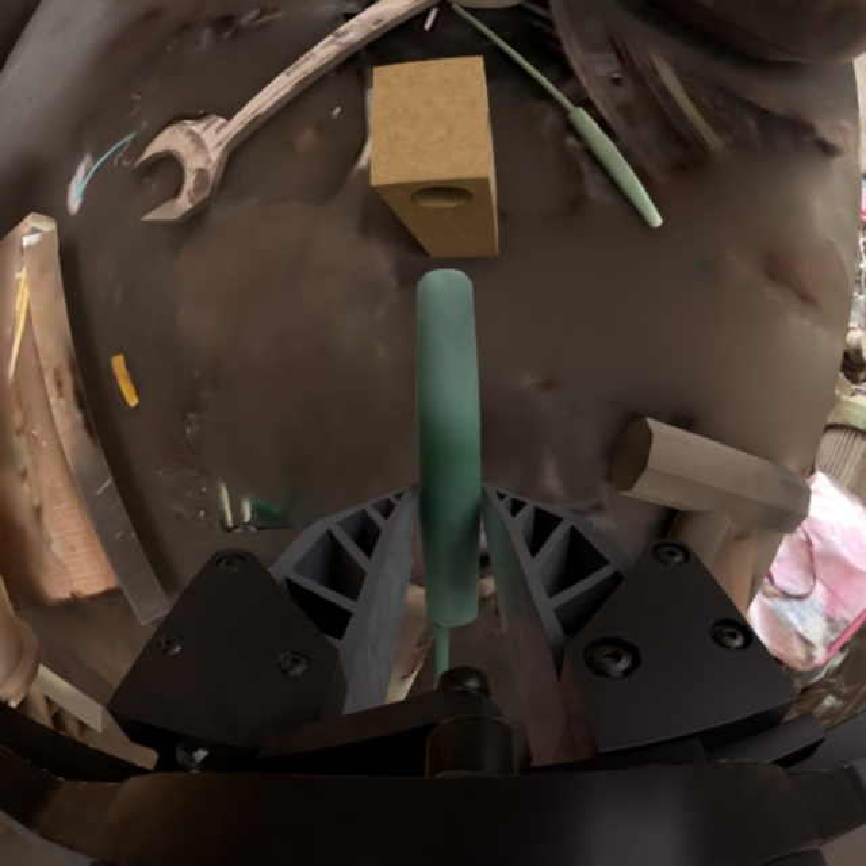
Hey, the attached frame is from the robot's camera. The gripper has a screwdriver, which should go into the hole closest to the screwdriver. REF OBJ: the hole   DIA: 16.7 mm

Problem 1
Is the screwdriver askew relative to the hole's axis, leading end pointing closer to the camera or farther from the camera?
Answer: farther
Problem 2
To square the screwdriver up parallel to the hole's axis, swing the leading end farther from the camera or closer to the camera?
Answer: closer
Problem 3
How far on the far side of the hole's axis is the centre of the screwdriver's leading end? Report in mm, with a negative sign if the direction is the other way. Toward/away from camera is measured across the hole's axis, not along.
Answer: +1
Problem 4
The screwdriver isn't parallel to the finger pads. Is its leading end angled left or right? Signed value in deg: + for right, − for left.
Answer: 0
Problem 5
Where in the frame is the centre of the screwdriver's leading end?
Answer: (444, 271)
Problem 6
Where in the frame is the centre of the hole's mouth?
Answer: (441, 197)
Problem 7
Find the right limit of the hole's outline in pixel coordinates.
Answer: (473, 197)
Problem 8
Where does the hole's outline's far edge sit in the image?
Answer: (441, 207)
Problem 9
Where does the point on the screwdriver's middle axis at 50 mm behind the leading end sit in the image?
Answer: (448, 464)
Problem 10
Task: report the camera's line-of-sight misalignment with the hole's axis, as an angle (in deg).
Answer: 70 deg
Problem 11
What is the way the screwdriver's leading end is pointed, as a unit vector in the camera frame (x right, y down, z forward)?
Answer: [-0.02, -1.00, -0.05]
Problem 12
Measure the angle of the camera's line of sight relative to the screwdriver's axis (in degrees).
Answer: 72 deg
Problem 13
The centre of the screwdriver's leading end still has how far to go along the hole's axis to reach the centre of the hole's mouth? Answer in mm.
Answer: 21 mm
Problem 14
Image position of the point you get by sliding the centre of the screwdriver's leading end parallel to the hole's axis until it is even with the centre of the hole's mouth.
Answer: (443, 198)
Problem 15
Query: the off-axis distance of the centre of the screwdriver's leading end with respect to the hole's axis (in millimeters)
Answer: 1 mm
